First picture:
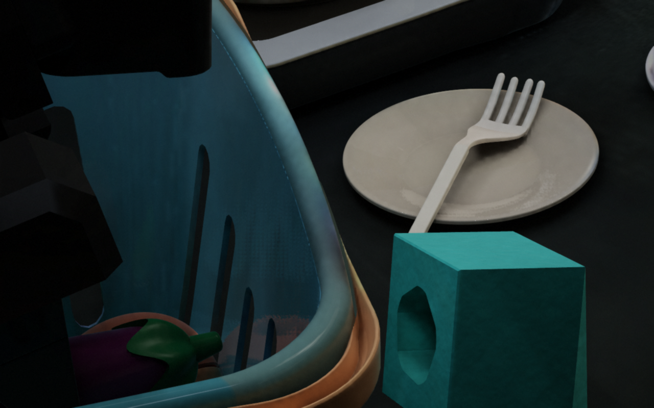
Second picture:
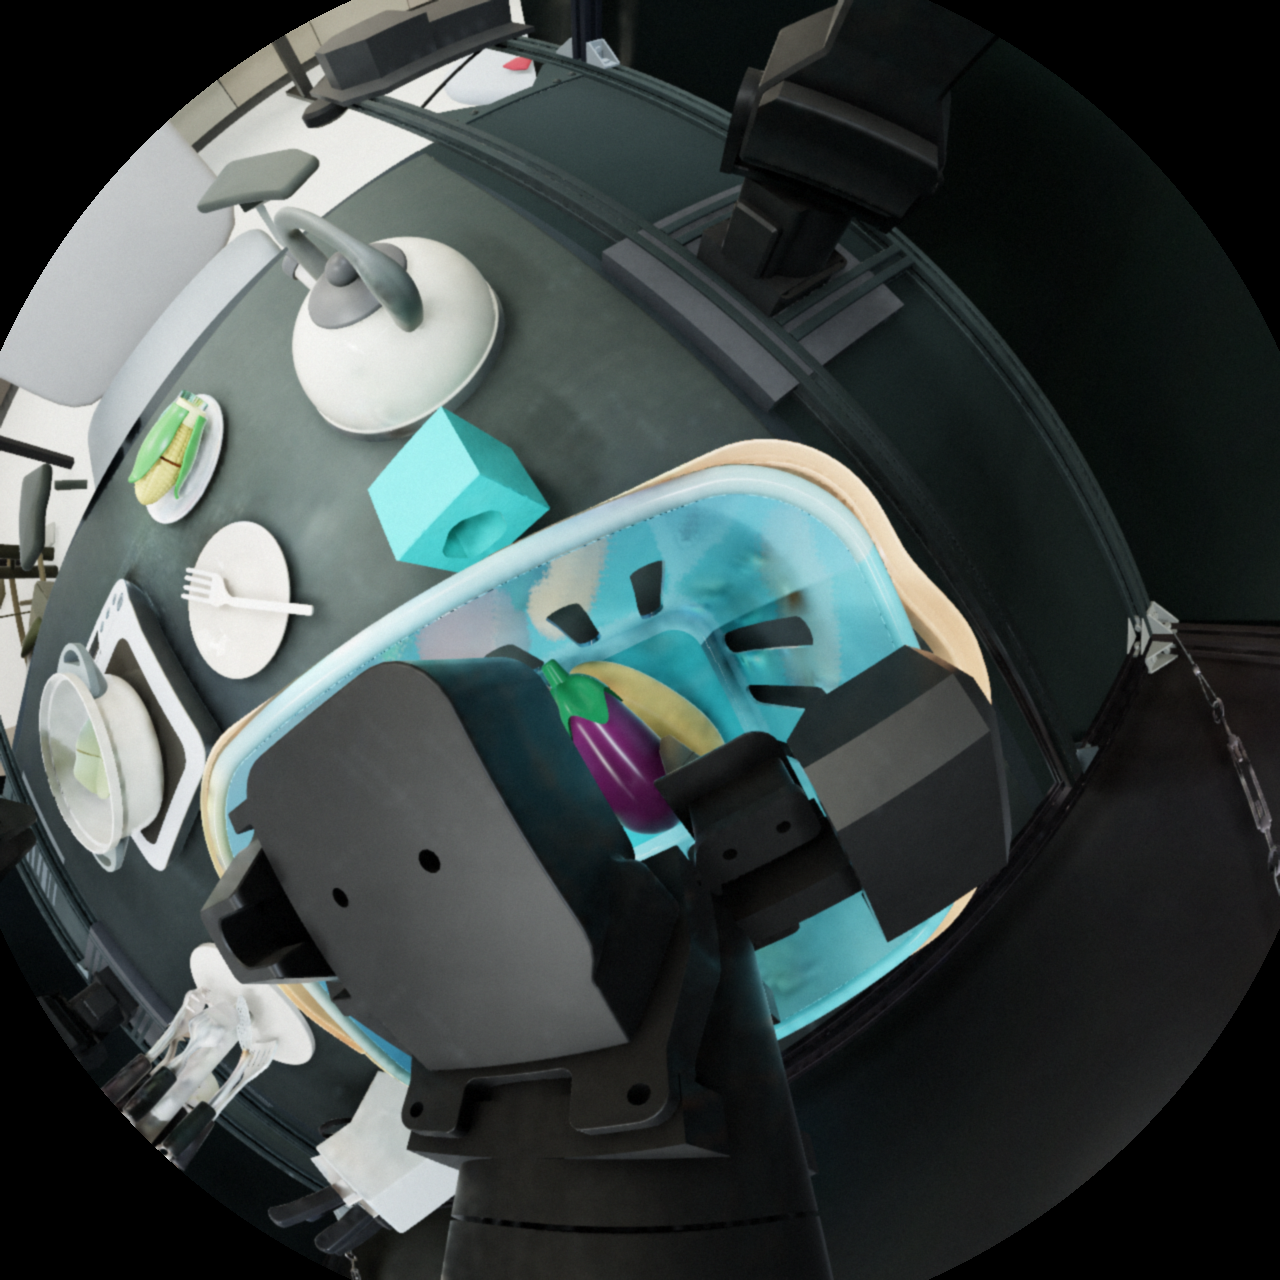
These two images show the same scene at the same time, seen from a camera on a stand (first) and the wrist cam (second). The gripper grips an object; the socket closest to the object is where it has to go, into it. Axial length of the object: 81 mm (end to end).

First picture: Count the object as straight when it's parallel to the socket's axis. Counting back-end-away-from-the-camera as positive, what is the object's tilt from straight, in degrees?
7 degrees

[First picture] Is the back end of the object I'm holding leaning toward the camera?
No.

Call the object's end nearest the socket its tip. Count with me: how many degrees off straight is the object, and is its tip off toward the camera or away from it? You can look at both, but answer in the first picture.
7 degrees, toward the camera.

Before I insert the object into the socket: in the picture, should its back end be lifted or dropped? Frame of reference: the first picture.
Lifted
